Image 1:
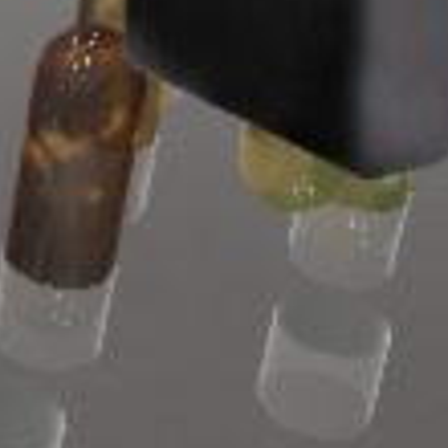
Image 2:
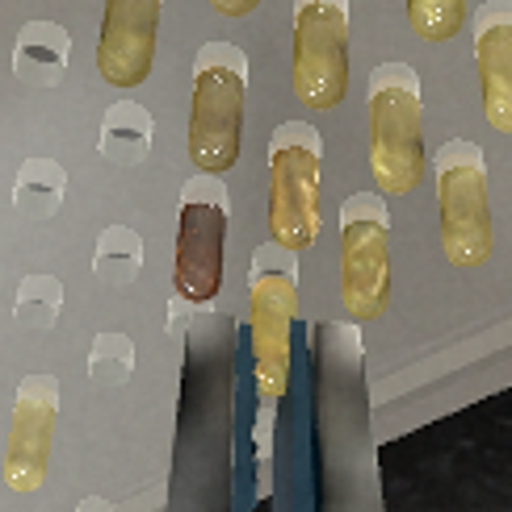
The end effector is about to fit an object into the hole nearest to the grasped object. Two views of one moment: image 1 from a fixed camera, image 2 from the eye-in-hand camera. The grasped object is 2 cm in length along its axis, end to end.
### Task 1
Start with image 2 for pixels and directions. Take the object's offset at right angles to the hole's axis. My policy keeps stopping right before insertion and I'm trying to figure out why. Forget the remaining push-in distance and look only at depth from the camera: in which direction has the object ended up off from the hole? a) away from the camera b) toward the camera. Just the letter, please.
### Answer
b
